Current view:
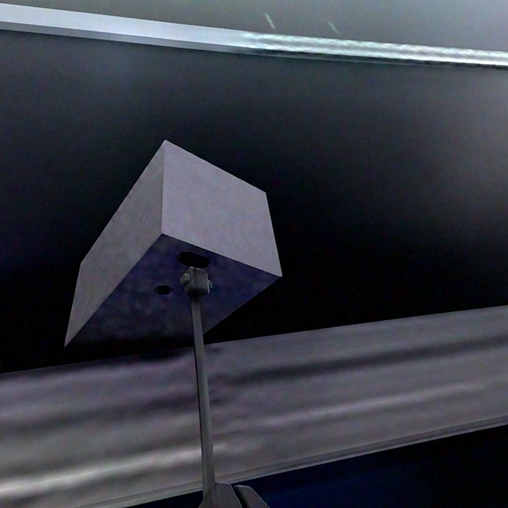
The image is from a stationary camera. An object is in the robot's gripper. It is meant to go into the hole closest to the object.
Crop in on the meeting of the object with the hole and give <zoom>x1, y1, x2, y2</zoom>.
<zoom>100, 200, 290, 390</zoom>
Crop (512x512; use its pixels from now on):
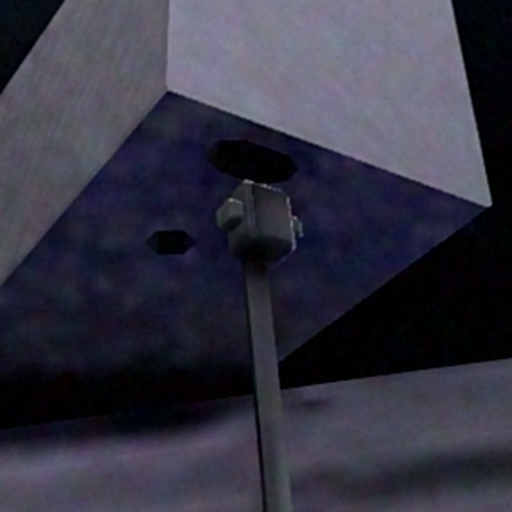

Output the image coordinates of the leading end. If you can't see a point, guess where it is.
[256, 193]

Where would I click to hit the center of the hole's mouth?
[251, 163]

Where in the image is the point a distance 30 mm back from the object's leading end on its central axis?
[269, 407]

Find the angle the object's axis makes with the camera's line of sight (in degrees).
51.2°

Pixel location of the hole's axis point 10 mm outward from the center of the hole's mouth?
[253, 226]

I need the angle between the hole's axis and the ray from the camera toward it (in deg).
53.3°

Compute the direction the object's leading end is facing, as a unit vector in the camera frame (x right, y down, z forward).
[-0.15, -0.75, 0.65]

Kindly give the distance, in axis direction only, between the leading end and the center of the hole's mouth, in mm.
5.9 mm

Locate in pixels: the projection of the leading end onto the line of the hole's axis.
[252, 199]

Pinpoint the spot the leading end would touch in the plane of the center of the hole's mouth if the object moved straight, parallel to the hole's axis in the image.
[255, 156]

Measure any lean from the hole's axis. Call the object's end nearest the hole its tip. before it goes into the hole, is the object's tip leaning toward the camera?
no

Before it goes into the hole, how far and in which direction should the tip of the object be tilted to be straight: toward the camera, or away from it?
3.8° toward the camera

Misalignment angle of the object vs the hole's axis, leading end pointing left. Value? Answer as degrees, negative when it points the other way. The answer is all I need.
1.3

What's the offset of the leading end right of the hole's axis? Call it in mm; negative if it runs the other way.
0.6

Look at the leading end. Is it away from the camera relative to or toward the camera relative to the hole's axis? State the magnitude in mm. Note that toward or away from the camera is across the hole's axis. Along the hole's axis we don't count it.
Toward, 1.4 mm

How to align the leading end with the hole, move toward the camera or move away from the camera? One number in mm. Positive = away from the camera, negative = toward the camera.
1.4
